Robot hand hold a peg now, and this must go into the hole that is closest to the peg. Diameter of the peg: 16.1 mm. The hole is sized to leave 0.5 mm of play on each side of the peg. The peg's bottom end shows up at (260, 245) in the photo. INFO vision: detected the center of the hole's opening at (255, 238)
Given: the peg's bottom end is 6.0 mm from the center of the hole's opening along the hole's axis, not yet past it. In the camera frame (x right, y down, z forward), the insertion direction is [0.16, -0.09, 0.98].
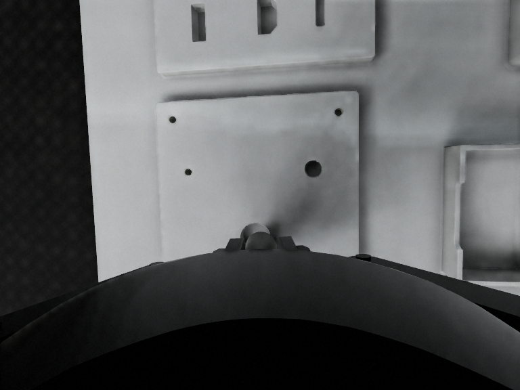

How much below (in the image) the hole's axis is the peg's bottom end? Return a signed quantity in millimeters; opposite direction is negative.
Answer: +2.6

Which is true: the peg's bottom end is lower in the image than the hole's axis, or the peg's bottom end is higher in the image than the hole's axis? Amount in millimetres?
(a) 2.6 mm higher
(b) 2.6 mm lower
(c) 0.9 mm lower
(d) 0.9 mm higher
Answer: b

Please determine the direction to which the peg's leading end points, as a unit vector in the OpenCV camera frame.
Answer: [0.00, -0.16, 0.99]

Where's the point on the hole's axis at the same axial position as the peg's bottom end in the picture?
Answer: (253, 240)

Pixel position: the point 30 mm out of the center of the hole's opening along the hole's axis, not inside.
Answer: (244, 252)

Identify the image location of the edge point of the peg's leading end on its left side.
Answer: (245, 246)

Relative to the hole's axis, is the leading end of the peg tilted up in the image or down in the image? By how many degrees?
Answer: Can't tell exactly from this view: somewhere between 11.0 degrees up and 18.0 degrees down. I'd look again from closer, or from another side.

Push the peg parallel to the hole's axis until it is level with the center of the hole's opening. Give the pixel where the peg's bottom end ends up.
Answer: (262, 243)
